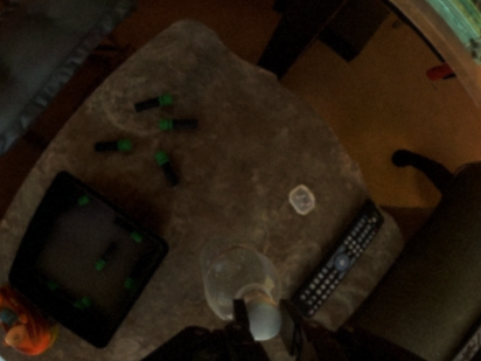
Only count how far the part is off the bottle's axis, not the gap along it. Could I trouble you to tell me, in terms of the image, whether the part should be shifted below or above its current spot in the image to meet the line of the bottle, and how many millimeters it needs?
Above, 3.5 mm
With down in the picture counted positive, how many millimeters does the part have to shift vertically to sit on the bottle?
-3.5 mm
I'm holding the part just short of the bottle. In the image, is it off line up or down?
down
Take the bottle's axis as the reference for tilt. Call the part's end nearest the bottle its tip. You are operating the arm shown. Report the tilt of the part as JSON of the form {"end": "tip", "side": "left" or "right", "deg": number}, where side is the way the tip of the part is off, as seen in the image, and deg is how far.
{"end": "tip", "side": "right", "deg": 6}
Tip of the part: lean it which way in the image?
Left
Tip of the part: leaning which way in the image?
Right
